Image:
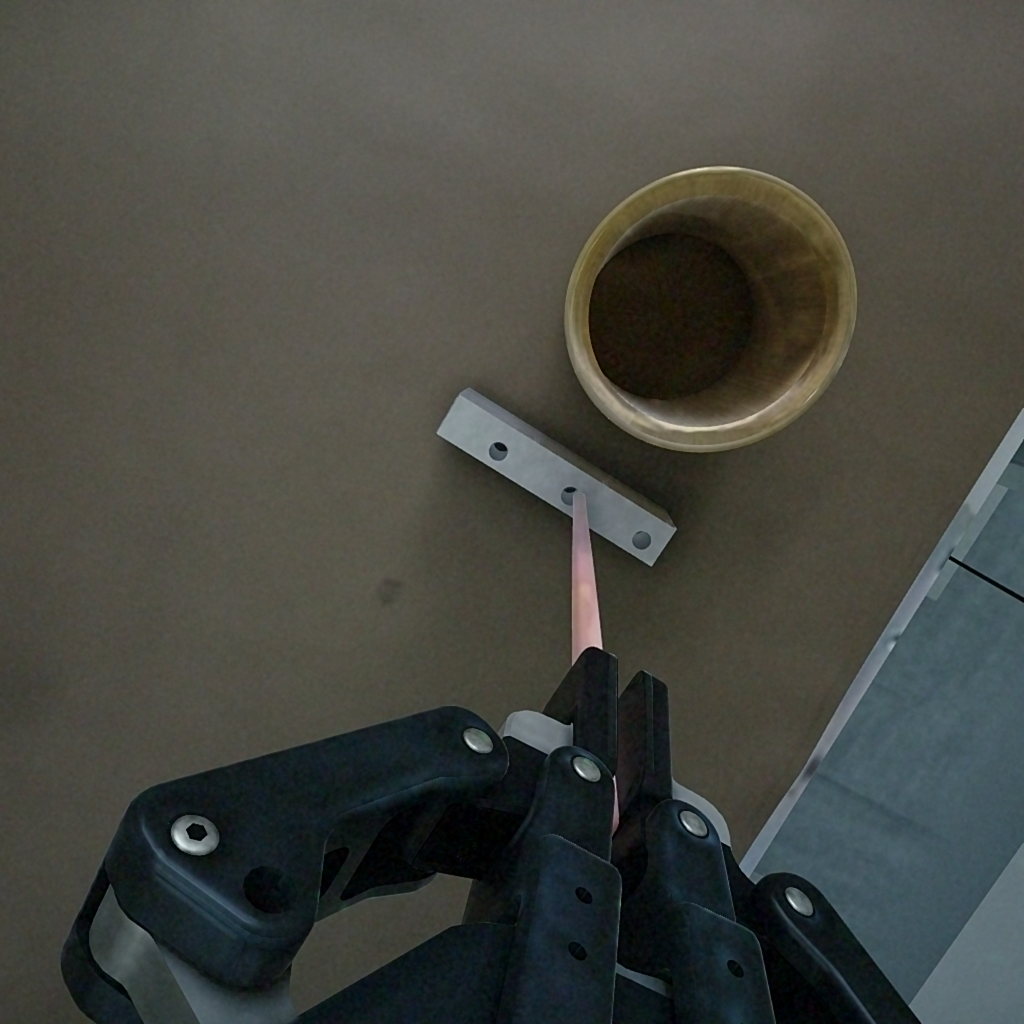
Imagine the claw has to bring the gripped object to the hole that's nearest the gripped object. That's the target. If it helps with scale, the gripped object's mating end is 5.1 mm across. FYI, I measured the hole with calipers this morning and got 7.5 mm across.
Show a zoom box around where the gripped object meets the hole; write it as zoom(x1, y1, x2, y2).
zoom(530, 450, 630, 550)
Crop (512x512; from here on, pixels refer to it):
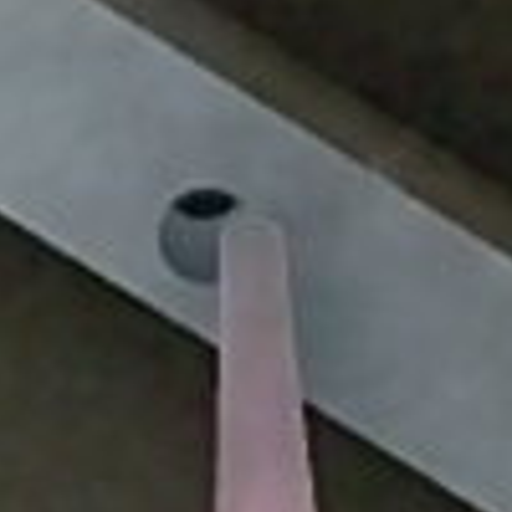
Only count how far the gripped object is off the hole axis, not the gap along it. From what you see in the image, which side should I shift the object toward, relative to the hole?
The left
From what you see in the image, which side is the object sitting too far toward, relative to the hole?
The right
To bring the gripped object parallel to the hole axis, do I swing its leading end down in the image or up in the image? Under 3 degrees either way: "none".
down
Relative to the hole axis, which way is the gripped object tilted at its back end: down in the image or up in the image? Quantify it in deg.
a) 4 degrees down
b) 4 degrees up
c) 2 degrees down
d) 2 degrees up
a
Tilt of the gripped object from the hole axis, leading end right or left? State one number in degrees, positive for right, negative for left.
0
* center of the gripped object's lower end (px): [250, 238]
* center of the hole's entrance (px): [206, 236]
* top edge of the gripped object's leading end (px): [251, 209]
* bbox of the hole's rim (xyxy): [157, 188, 255, 284]
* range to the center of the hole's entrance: 37.8 cm
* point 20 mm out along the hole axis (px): [208, 283]
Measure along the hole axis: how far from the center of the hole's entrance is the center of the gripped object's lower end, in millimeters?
Unclear from nearly end-on: probably 0 to 33 mm. A side view would settle it.
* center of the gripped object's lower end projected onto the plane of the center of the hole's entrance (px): [250, 235]
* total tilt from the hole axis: 4 degrees
